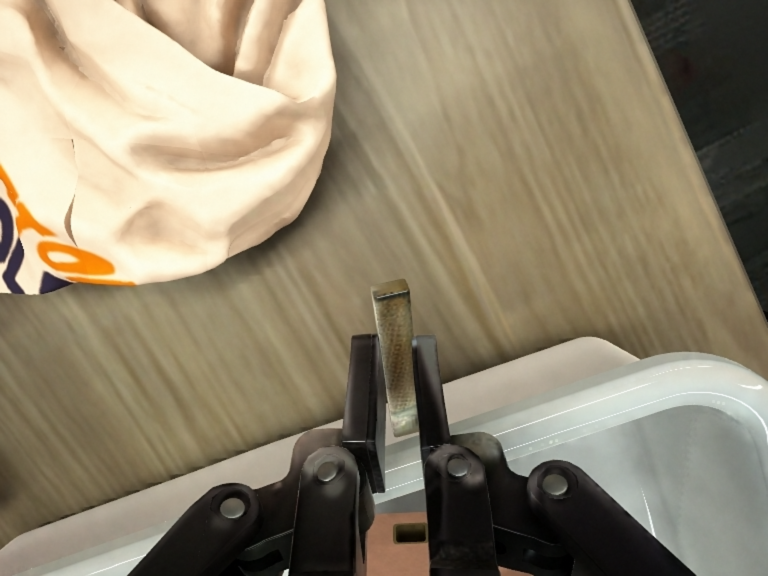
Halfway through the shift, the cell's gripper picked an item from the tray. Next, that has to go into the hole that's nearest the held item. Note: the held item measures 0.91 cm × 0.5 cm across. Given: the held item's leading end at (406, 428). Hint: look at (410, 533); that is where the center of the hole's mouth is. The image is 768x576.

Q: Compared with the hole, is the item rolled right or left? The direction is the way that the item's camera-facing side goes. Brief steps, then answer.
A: Across its leading end, its midline runs from (392, 432) to (420, 425)
Matched to the hole, that would run from (392, 429) to (421, 427)
So it's rolled about 13° right
Final answer: Right
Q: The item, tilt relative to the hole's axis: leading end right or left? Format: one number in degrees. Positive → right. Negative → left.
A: 1
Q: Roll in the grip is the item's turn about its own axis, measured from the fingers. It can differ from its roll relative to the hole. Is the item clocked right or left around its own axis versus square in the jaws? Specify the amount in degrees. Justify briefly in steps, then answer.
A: Across its leading end, its midline runs from (392, 432) to (420, 425)
Square in the fingers, that would run from (392, 429) to (421, 428)
So it's rolled about 14° right
Final answer: Right, 14°
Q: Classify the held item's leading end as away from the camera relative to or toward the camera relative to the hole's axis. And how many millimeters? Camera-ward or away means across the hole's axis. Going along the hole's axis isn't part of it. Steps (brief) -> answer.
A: Leading end at (406, 428), hole at (410, 533)
Gap along the axis ≈ 60.1 mm
Pushed straight in, it lands at (415, 538)
Its miss has a component of 5.8 px toward the camera
Scale that way ≈ 2.45 px/mm
Offset = 5.8 / 2.45 = 2.4 mm
Final answer: Toward, 2.4 mm
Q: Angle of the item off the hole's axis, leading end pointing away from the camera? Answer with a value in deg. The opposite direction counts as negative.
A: 8
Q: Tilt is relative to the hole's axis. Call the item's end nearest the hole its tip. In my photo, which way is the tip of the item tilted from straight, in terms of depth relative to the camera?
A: Away from the camera
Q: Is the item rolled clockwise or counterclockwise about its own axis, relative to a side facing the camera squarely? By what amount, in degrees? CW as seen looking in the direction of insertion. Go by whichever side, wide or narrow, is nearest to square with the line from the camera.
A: Counterclockwise, 9°
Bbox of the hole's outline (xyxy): [395, 524, 426, 542]
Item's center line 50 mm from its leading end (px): (393, 316)
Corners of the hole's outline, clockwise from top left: (395, 525), (425, 524), (426, 541), (396, 542)
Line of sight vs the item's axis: 34°
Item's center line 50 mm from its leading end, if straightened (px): (395, 299)
